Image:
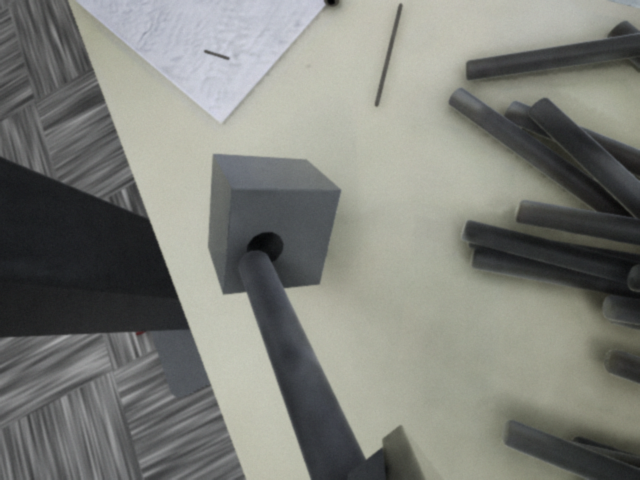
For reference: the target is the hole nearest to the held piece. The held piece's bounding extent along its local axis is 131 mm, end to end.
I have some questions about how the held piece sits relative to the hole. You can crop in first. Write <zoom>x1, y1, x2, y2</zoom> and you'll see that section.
<zoom>180, 200, 300, 320</zoom>
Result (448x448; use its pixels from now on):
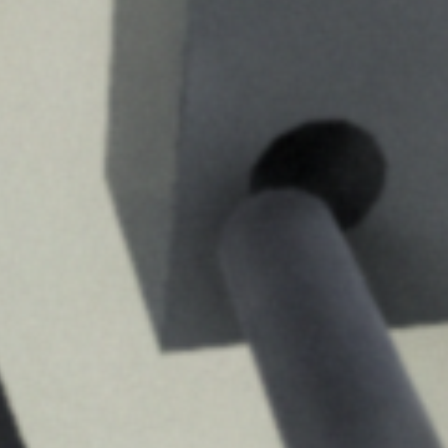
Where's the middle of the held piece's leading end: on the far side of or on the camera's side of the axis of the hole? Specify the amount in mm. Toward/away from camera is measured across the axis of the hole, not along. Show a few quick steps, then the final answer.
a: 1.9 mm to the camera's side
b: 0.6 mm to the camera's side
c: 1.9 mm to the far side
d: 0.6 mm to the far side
Leading end at [274, 230], hole at [318, 182]
Gap along the axis ≈ 1.1 mm
Pushed straight in, it lands at [271, 224]
Its miss has a component of 16.2 px away from the camera
Scale that way ≈ 8.63 px/mm
Offset = 16.2 / 8.63 = 1.9 mm
Answer: c
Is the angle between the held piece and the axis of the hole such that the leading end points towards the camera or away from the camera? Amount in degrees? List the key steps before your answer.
Leading end at [274, 230]
20 mm back along its center line: [329, 365]
If it were straight, that would be at [337, 363]
The difference has a component of 2.6 px towards the camera
At about 9.01 px/mm, that's 2.6 / 9.01 = 0.3 mm
Its tail end leans asin(0.3 / 20) = 1° that way, so its leading end points away from the camera
Answer: away, 1°
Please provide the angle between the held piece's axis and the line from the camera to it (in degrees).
36°
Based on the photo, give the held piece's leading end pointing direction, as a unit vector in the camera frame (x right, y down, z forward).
[-0.37, -0.50, 0.78]
